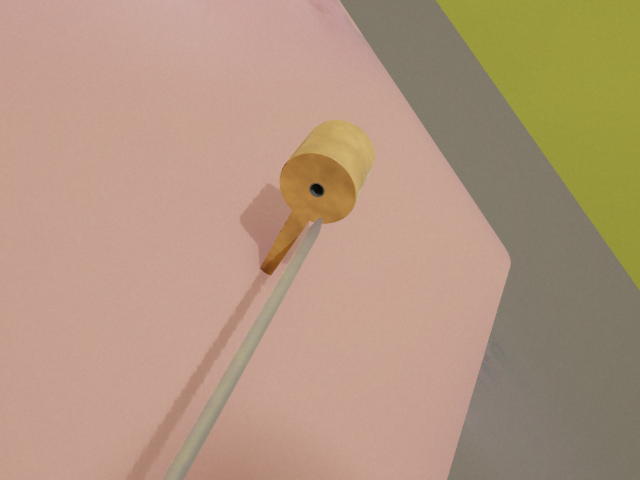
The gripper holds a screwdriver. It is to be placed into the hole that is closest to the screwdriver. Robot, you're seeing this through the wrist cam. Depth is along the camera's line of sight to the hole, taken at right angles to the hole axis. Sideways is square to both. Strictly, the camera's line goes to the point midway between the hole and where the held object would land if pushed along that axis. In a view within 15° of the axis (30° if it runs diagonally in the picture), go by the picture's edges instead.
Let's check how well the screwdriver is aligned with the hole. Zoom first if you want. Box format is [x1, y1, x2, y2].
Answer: [250, 170, 360, 280]
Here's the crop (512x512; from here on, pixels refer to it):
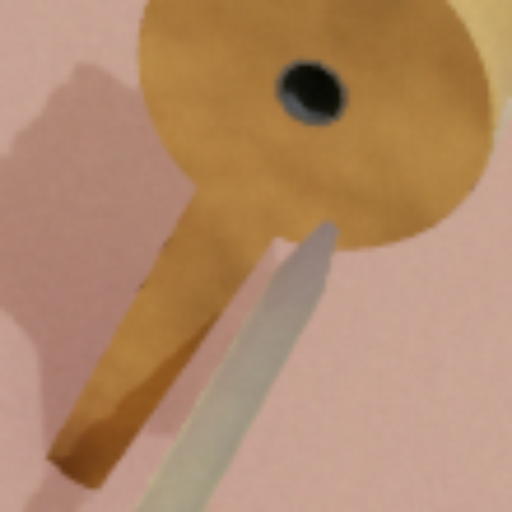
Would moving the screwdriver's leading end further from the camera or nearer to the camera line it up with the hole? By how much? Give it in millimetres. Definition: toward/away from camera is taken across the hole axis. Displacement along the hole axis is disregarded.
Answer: Nearer, 8.3 mm
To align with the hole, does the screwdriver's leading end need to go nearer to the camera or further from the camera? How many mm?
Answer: Nearer, 8.3 mm
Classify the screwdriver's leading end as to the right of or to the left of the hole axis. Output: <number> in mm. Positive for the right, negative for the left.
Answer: 6.6
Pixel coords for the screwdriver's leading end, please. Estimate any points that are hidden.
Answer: [328, 229]
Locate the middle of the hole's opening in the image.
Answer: [311, 93]
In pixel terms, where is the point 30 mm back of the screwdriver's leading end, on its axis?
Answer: [200, 455]
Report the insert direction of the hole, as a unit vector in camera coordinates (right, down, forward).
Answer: [0.30, -0.56, 0.77]
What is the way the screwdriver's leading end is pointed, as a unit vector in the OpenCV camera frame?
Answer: [0.29, -0.55, 0.78]
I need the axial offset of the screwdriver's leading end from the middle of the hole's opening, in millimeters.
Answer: 2.8 mm
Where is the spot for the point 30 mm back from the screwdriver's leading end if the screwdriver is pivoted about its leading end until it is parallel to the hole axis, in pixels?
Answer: [197, 459]
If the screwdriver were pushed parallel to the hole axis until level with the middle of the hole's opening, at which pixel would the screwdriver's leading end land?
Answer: [339, 211]
